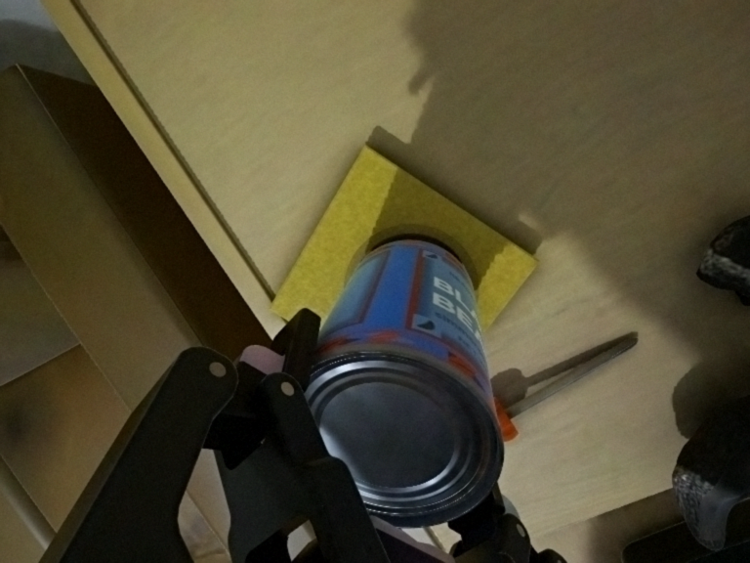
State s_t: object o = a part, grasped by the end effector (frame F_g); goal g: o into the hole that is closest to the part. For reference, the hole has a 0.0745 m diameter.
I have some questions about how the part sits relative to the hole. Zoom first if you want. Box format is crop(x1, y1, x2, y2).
crop(280, 140, 620, 480)
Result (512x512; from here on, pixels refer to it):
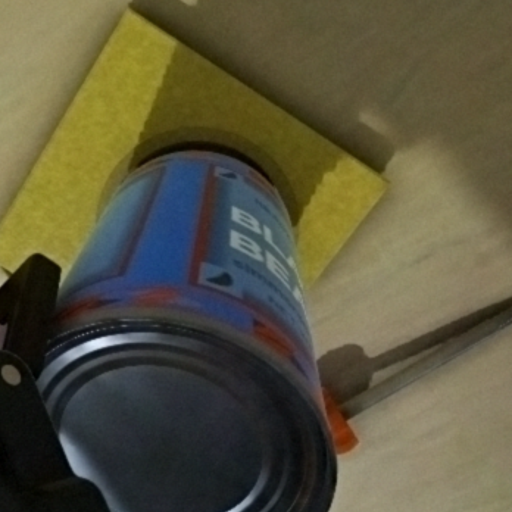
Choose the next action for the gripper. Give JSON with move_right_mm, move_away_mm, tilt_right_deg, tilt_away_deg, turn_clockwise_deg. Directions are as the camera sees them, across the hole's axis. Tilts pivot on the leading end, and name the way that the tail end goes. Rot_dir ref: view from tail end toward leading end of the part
{"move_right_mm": 0.2, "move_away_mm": 0.4, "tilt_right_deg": 5, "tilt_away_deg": -9, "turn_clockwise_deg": 0}
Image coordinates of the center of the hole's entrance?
[196, 228]
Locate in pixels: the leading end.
[195, 240]
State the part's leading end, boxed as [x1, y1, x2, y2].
[104, 150, 291, 320]
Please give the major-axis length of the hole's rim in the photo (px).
176 px
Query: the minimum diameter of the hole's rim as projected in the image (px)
168 px
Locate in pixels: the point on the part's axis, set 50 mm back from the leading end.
[183, 308]
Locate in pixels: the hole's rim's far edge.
[197, 310]
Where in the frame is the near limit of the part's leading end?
[192, 150]
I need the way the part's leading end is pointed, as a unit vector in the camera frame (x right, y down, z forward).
[0.16, -0.38, 0.91]
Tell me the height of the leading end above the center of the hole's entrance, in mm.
19 mm
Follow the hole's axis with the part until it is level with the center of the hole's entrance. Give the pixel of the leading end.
[195, 227]
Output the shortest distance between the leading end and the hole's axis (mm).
0 mm
